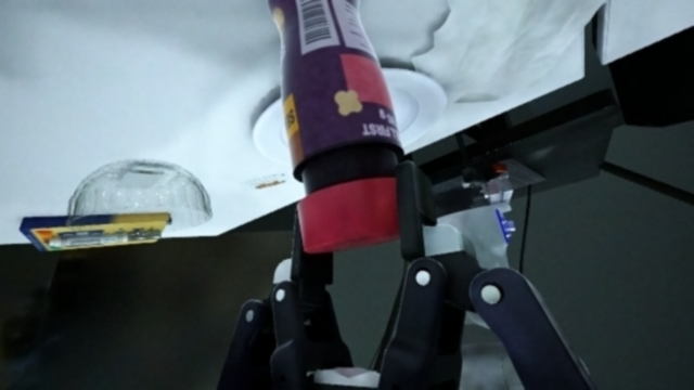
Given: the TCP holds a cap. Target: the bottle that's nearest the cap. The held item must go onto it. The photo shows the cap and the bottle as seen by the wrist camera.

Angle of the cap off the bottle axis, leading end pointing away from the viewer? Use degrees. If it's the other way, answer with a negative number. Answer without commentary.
0.3

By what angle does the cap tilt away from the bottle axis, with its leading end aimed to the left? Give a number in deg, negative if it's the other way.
-0.8
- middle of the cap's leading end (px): (354, 196)
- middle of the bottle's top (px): (354, 191)
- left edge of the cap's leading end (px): (298, 207)
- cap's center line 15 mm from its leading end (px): (360, 230)
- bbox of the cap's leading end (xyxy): [297, 177, 411, 211]
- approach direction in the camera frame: [-0.19, -0.95, 0.24]
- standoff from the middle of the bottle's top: 2.4 mm
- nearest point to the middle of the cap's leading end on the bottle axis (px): (355, 196)
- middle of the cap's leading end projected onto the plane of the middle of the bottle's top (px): (353, 191)
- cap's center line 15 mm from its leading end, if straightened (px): (361, 230)
